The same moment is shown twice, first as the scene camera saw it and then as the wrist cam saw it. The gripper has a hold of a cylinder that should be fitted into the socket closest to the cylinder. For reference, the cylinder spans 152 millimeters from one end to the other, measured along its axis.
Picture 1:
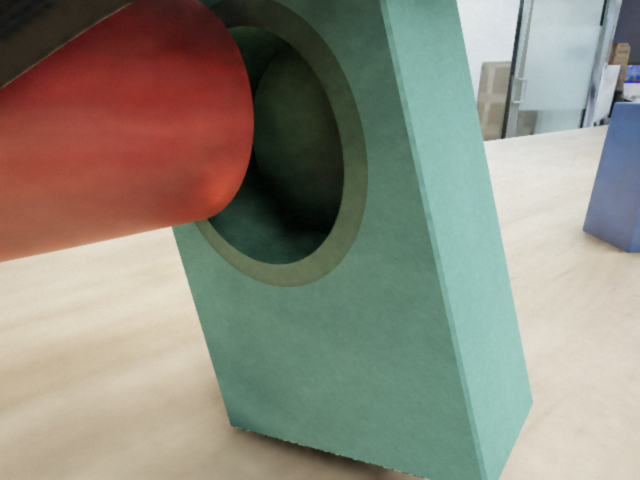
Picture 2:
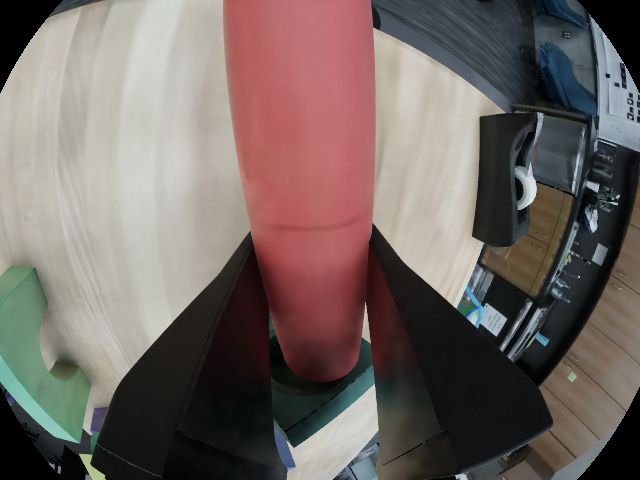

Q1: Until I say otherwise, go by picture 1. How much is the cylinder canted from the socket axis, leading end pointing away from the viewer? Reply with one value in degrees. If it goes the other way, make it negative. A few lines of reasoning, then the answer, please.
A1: If it were straight, the cylinder would be seen about 54° from end-on
It's seen about 52° from end-on
Its rear end leans 54 - 52 = 2° toward the viewer, so its leading end points away from the viewer
Final answer: 2

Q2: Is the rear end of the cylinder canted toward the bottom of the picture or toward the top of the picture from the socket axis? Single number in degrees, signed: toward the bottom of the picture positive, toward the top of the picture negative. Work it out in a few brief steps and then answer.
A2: Leading end at (179, 114)
20 mm back along its center line: (65, 109)
If it were straight, that would be at (65, 121)
The difference has a component of 11.8 px toward the top of the picture
At about 7.28 px/mm, that's 11.8 / 7.28 = 1.6 mm
Its rear end leans asin(1.6 / 20) = 5° that way, so its leading end points toward the bottom of the picture
Final answer: -5

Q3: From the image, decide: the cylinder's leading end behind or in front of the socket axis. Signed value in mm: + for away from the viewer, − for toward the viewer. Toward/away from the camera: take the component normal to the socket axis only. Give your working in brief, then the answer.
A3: Picture 1: leading end at (179, 114), socket at (250, 153)
Picture 2: leading end at (320, 349), socket at (301, 355)
Let g be the gap along the axis, d the offset away from picture 1's camera, and s the offset downward in picture 1
s ≈ -8.2 mm
In picture 1 it looks 11.2 mm out along the axis: 0.72 g + 0.69 d + 0.05 s = 11.2
In picture 2 it looks 10.1 mm across the axis (right is positive): 0.94 d - 0.34 s = 10.1
Solving: g = 8.7 mm, d = 7.8 mm
Final answer: 7.8
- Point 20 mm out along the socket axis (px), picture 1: (157, 167)
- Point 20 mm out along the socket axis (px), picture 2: (297, 330)
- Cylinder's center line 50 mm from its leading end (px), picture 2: (314, 274)
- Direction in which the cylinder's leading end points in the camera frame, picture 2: [0.05, 0.85, 0.52]
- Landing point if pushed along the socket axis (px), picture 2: (321, 359)
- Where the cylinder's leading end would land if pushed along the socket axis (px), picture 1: (216, 112)
